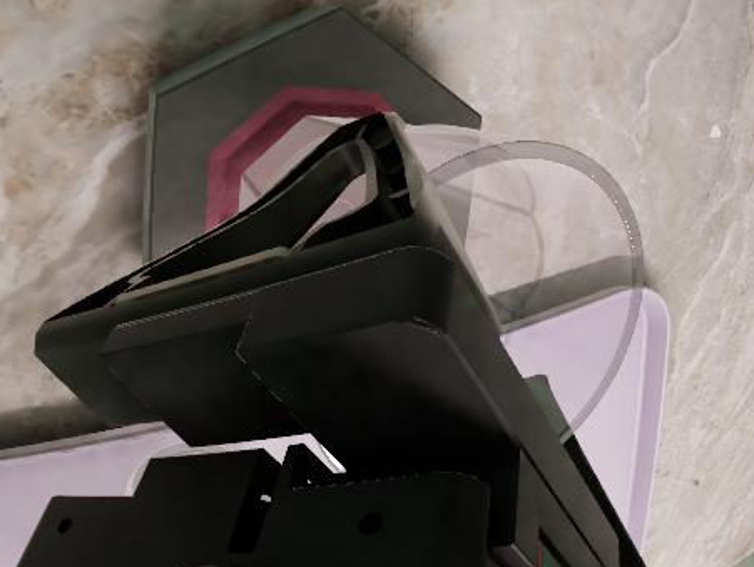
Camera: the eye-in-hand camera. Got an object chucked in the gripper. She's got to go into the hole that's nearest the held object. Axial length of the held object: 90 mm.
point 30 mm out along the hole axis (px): [354, 233]
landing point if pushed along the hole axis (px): [328, 210]
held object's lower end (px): [333, 214]
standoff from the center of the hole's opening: 4.6 mm
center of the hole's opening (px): [322, 204]
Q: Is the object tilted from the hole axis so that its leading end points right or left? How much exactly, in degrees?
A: 3.9 deg left
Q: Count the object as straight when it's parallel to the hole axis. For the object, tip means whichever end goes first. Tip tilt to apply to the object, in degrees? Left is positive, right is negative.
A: -3.9°
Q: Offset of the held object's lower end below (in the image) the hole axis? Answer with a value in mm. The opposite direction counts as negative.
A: +2.1
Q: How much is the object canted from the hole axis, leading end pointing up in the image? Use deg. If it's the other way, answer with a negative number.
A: +1.8
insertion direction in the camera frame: [-0.36, -0.16, 0.92]
